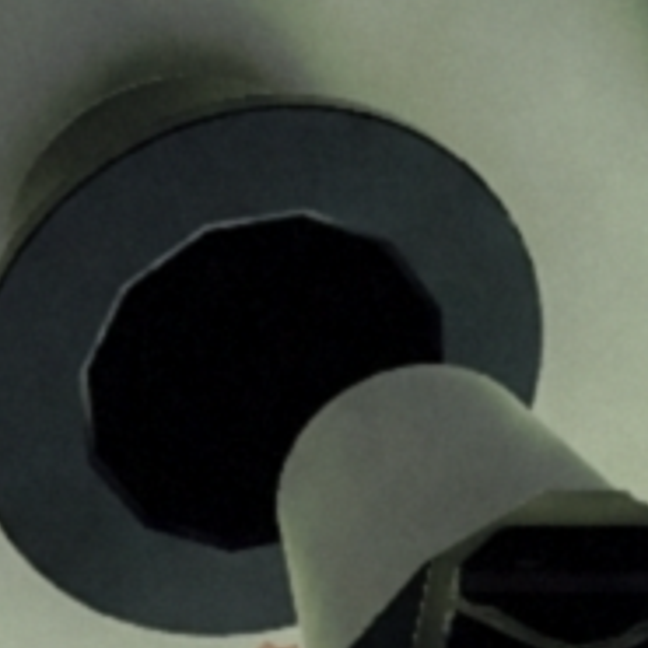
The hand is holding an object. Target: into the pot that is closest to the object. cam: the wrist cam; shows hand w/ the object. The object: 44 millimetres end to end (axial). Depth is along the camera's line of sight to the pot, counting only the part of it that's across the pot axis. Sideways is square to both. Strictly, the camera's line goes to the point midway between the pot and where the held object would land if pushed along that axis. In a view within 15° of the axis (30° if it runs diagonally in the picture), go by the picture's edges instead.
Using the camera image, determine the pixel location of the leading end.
[410, 485]
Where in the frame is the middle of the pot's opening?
[267, 385]
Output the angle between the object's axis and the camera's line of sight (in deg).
34
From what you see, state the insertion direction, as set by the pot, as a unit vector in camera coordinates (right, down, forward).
[-0.34, -0.44, 0.83]
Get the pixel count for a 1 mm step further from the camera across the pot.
10.2
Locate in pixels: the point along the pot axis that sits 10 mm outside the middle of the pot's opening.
[300, 442]
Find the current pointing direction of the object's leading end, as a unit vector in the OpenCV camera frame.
[-0.30, -0.44, 0.84]
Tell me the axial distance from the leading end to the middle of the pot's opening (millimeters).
28
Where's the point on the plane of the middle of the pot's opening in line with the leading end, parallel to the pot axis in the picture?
[303, 321]
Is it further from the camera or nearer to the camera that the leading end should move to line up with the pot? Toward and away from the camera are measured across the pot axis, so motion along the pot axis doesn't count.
Further
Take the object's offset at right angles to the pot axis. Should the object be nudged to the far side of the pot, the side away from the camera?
Yes
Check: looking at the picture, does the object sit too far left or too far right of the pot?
Too far right
